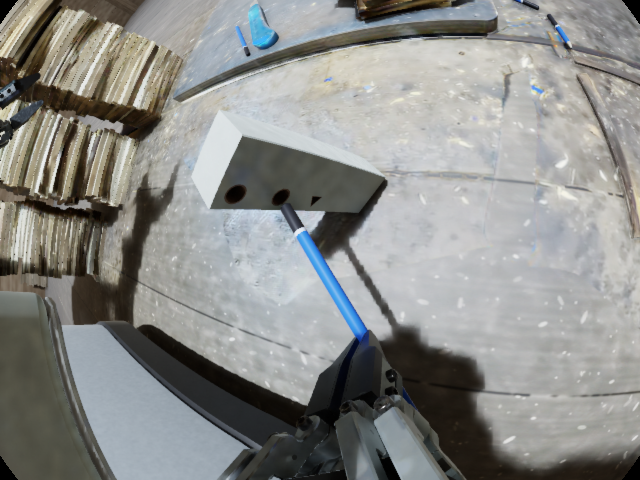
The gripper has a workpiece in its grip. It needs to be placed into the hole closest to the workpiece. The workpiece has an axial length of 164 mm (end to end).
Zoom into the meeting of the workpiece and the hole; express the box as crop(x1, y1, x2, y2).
crop(240, 170, 340, 270)
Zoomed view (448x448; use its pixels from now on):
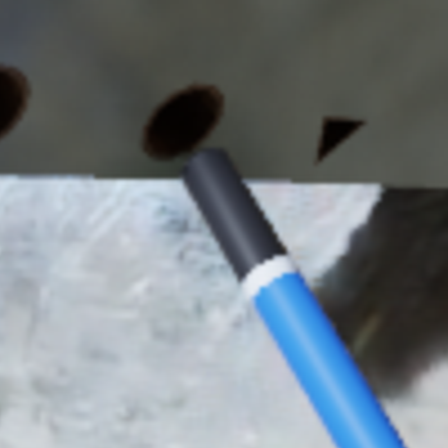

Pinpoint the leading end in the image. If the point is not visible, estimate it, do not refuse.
(199, 158)

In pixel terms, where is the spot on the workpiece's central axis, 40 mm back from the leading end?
(344, 401)

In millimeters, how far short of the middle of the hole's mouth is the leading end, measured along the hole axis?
2.0 mm

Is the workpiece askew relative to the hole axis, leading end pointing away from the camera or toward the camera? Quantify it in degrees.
Toward, 4°

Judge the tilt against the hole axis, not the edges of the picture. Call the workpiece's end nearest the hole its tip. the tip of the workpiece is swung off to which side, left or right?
right

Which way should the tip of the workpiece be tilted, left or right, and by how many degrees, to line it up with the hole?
Left, 8 degrees

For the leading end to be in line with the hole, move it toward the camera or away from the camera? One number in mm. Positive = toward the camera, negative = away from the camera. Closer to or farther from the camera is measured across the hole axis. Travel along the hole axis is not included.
6.1

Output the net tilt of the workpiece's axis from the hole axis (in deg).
9°
